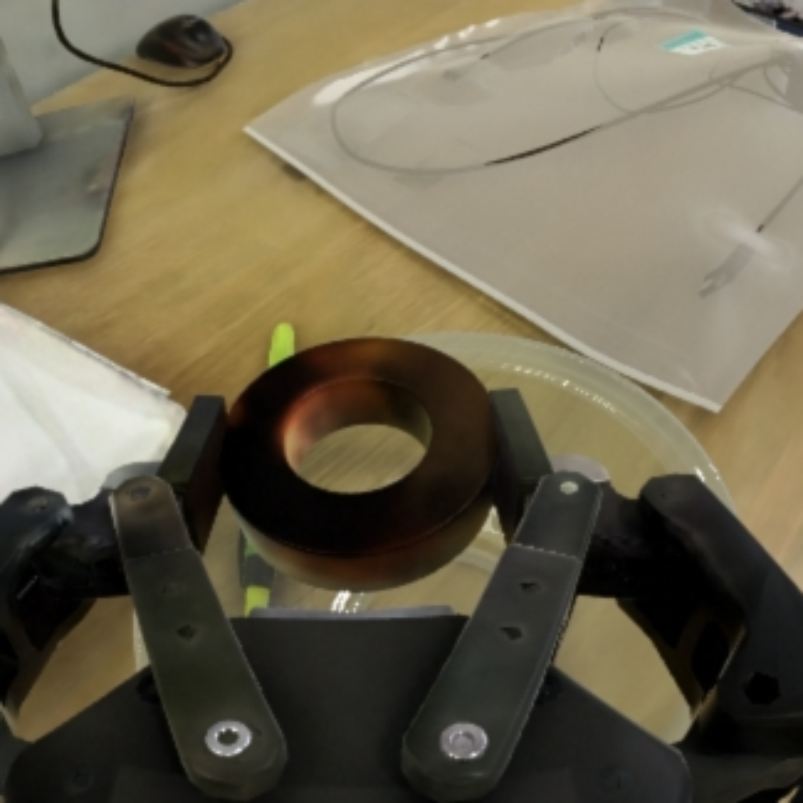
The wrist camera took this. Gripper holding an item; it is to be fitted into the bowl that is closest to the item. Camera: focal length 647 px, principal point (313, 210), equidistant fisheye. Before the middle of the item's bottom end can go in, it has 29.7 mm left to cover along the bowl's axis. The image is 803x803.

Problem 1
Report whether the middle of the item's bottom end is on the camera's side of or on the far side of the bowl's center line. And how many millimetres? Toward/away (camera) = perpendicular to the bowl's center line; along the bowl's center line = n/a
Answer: far side, 21.1 mm
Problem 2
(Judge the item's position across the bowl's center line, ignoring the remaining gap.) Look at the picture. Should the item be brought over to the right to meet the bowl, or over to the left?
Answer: right
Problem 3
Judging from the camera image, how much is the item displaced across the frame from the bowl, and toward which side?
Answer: 19.5 mm toward the left
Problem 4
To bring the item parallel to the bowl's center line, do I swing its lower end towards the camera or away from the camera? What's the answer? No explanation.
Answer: away
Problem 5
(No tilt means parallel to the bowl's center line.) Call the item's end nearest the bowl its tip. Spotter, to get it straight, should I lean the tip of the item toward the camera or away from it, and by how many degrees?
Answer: Away from the camera, 9°
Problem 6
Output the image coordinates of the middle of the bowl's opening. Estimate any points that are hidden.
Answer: (451, 580)
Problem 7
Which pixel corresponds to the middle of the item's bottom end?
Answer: (364, 477)
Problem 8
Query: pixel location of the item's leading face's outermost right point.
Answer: (495, 460)
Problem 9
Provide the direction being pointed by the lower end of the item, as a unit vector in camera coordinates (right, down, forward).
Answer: [0.15, 0.85, 0.50]
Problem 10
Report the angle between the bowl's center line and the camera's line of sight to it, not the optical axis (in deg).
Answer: 17 deg
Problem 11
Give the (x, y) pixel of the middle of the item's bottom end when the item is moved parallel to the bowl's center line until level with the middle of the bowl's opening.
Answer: (374, 521)
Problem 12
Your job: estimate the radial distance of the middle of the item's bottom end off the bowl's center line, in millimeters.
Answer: 28.7 mm
